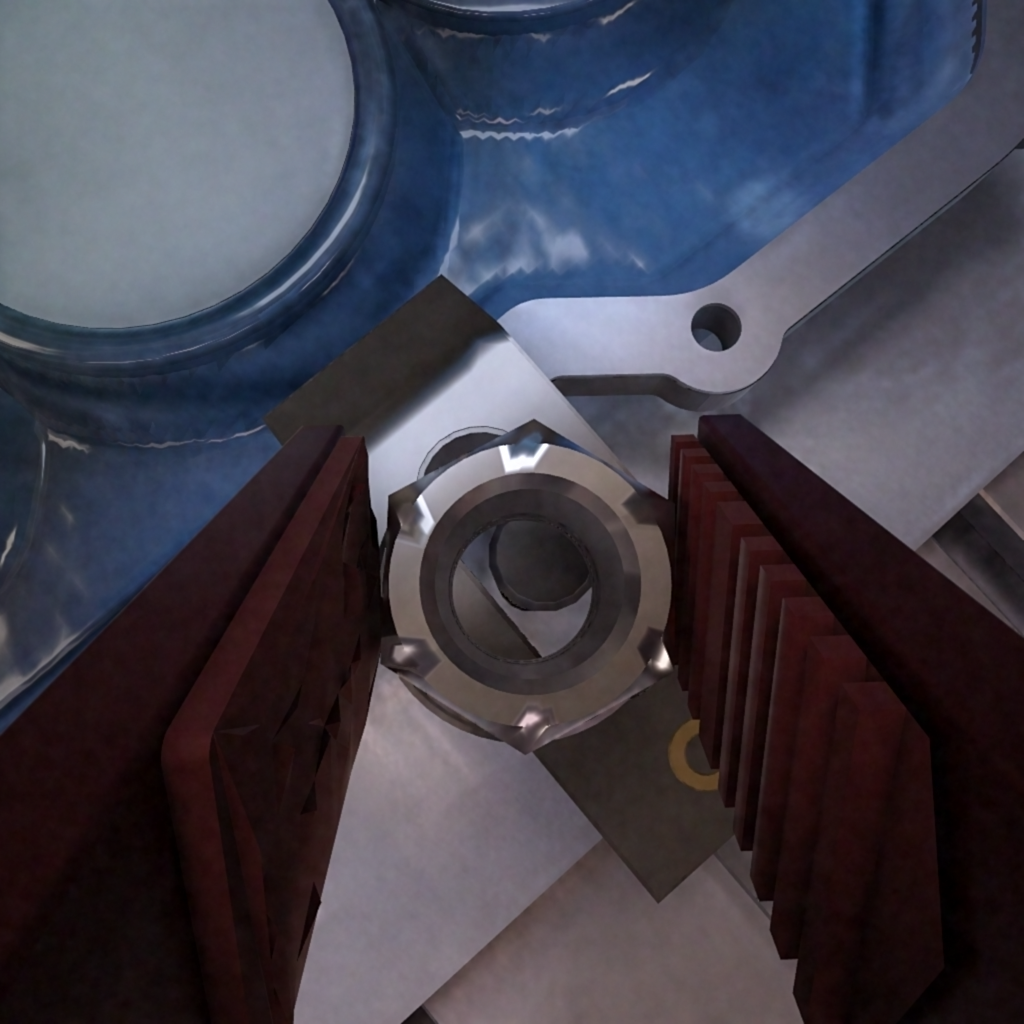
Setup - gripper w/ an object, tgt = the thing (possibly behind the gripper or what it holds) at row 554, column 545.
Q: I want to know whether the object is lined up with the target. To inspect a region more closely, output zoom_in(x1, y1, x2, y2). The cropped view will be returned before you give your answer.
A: zoom_in(340, 450, 730, 840)
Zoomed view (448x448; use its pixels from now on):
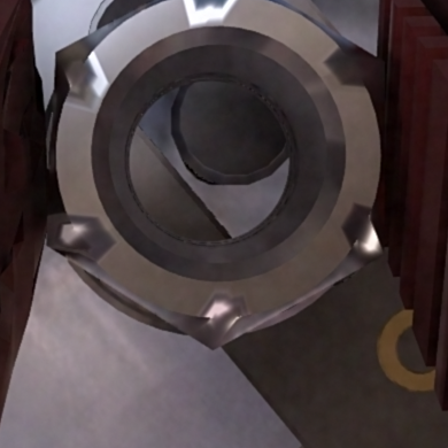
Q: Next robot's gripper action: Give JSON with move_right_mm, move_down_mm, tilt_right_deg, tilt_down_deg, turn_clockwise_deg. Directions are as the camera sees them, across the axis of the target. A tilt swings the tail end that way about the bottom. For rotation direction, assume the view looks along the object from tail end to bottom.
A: {"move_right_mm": 3.2, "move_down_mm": -5.0, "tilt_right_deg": -1, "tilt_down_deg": 0, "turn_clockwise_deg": 0}
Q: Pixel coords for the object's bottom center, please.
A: (209, 160)
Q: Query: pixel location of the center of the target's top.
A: (235, 119)
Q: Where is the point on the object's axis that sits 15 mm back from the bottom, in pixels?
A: (214, 155)
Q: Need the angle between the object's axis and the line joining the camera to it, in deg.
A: 2
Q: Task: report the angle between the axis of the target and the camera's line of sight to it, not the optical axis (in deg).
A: 5
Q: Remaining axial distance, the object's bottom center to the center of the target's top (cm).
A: Can't tell exactly from nearly end-on: probably 0.9 to 2 cm. A look from the side would help.
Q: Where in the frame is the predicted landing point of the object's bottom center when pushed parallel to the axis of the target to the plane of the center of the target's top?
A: (207, 164)
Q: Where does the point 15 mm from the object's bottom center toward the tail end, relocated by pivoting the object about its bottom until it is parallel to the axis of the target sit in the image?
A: (212, 155)
